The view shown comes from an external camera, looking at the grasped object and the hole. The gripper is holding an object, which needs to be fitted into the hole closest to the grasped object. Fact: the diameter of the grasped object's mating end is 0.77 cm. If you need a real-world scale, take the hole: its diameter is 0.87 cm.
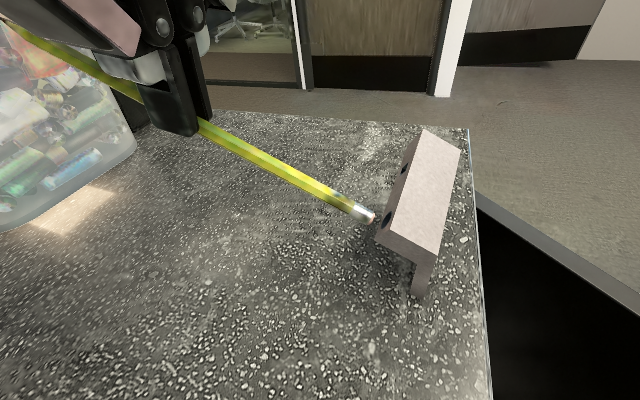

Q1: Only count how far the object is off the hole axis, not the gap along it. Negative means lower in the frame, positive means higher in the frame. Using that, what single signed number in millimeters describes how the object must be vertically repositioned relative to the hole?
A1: +2.8 mm

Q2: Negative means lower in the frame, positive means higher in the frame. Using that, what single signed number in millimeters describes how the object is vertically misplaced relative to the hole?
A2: -2.8 mm

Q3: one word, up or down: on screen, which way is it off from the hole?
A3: down
